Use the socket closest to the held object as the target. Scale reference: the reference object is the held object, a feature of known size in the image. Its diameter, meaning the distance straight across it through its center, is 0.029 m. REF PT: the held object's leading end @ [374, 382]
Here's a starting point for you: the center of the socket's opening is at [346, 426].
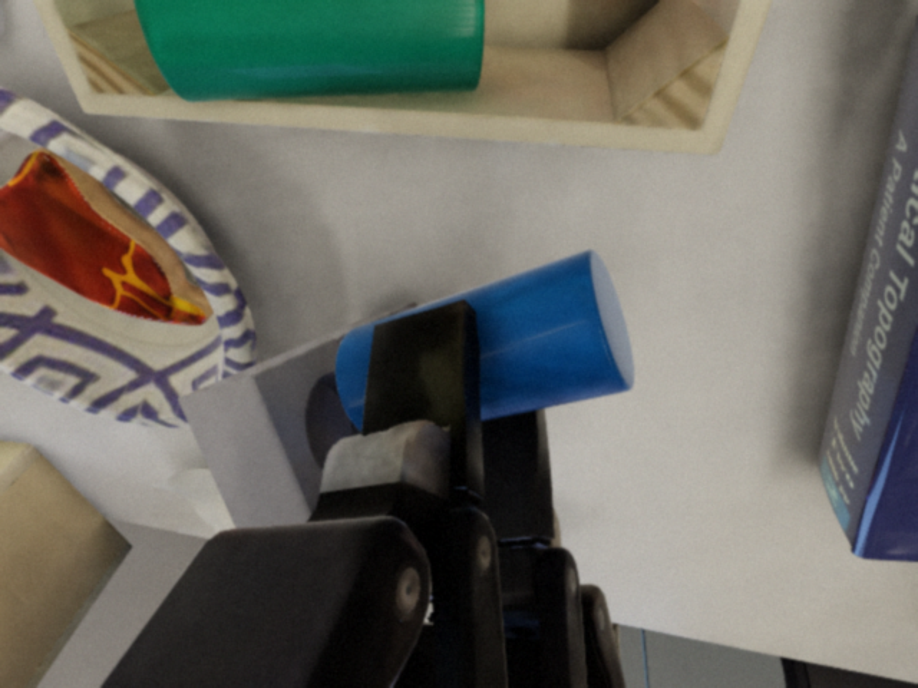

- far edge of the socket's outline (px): [378, 417]
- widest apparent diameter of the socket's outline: 115 px
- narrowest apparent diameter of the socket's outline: 74 px
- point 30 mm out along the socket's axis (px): [432, 407]
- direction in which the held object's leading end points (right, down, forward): [-0.86, 0.25, 0.44]
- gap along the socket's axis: 24.7 mm
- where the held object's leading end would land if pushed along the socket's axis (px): [300, 402]
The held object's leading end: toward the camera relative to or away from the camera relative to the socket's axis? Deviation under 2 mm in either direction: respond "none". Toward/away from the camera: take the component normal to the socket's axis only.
toward
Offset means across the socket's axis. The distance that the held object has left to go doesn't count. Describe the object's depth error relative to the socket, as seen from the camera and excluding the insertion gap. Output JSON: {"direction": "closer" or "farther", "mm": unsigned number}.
{"direction": "closer", "mm": 16.6}
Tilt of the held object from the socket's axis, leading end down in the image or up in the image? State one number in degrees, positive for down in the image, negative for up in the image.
0
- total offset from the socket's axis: 19.2 mm
